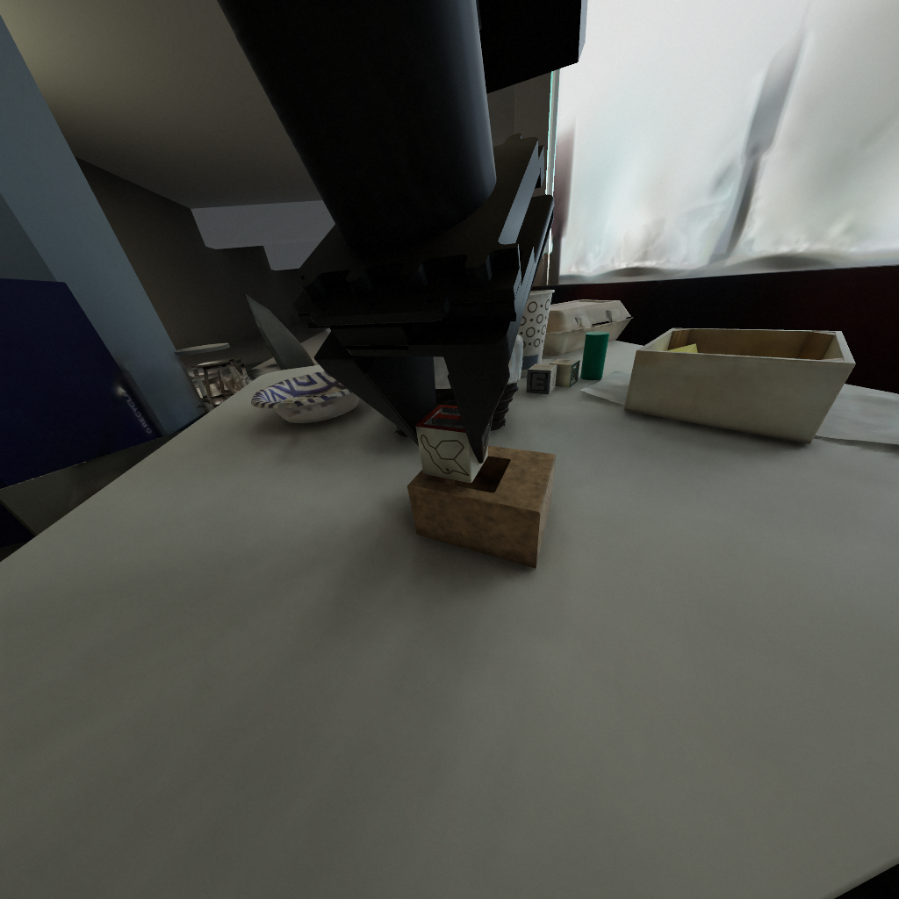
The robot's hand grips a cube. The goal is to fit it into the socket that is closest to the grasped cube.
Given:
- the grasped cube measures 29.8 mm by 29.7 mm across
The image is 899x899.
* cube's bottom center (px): (456, 464)
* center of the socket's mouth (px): (474, 469)
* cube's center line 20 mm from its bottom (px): (453, 434)
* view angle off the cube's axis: 56°
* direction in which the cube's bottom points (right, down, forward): [0.09, 0.86, 0.51]
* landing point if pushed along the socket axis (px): (457, 468)
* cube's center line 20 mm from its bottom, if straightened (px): (453, 434)

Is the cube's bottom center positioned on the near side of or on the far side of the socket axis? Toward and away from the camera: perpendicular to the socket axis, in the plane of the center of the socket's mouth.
far side

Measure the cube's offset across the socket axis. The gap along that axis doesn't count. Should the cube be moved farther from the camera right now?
No

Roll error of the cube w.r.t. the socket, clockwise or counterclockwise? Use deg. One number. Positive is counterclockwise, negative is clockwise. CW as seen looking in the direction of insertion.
0

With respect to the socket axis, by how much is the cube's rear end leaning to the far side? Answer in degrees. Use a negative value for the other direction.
-2

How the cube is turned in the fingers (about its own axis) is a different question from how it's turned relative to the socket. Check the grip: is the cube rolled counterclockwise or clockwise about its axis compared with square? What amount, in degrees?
clockwise, 1°

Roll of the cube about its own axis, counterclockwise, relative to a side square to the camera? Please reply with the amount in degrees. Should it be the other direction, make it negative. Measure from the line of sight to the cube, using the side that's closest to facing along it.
-26

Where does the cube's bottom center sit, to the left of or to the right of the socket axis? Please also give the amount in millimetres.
left, 10.0 mm
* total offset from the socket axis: 10.4 mm
